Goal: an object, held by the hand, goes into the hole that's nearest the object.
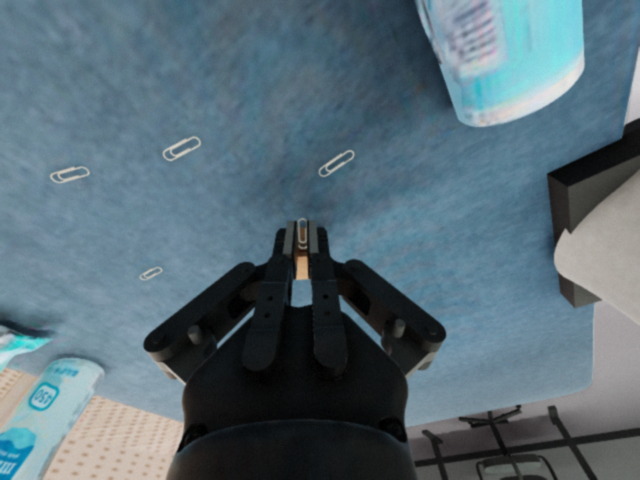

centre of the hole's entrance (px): (303, 250)
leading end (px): (303, 248)
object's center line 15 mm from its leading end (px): (302, 233)
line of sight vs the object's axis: 47°
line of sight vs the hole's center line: 48°
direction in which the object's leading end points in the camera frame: [0.00, 0.75, 0.66]
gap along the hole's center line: 0.2 mm
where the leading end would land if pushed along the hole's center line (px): (303, 248)
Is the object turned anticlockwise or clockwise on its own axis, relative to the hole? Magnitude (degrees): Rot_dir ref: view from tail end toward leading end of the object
Can't tell exactly from this view: probably between 6° clockwise and 29° anticlockwise. A closer look or another angle would help.
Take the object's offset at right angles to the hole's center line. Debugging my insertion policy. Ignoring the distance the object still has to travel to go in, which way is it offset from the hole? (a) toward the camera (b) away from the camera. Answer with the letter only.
b
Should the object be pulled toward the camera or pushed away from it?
pulled
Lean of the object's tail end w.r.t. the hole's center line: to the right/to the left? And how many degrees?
right, 1°
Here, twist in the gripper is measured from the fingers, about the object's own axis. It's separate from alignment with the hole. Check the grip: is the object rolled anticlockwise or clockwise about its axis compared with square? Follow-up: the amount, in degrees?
Hard to tell from this view: somewhere between 16° clockwise and 18° anticlockwise. A closer look or another angle would help.
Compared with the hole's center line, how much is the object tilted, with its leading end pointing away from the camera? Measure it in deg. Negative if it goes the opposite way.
2
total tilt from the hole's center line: 2°
